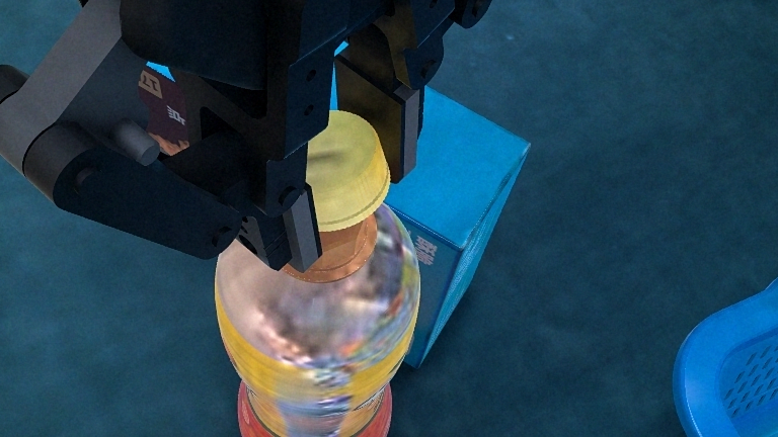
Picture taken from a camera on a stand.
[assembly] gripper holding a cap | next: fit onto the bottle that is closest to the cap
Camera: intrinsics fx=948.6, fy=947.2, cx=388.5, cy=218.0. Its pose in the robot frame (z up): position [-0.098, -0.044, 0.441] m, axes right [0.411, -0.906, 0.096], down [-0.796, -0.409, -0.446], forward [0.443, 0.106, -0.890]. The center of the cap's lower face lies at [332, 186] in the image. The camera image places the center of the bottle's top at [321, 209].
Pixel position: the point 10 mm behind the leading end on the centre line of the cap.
[324, 160]

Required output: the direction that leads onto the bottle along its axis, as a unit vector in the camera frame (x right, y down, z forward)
[-0.10, 0.45, 0.89]

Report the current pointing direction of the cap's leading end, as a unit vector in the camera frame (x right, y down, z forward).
[0.17, 0.62, 0.76]

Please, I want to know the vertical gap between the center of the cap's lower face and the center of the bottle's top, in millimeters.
8 mm

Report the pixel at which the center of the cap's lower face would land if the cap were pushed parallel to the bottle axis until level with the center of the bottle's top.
[331, 200]

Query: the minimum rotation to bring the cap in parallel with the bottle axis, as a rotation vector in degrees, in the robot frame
[19, -5, 0]

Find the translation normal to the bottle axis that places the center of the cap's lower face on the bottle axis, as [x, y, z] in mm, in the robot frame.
[-3.8, 1.2, 0.0]

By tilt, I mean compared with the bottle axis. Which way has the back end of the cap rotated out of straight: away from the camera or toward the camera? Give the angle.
Away from the camera, 12°

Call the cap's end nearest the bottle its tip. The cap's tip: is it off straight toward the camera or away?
Toward, by 12°.

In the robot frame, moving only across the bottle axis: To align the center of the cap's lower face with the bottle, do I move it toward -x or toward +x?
-x

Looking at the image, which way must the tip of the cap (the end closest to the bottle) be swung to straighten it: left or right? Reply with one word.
left

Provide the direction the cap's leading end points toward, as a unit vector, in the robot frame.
[-0.09, -0.33, -0.94]

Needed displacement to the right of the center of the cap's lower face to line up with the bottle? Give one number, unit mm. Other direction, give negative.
-3

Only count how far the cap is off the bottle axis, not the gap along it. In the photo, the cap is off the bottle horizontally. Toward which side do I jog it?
The left side

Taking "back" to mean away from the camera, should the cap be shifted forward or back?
forward

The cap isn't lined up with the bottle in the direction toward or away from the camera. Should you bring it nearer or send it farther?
Nearer

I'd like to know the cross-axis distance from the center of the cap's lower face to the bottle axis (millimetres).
4 mm
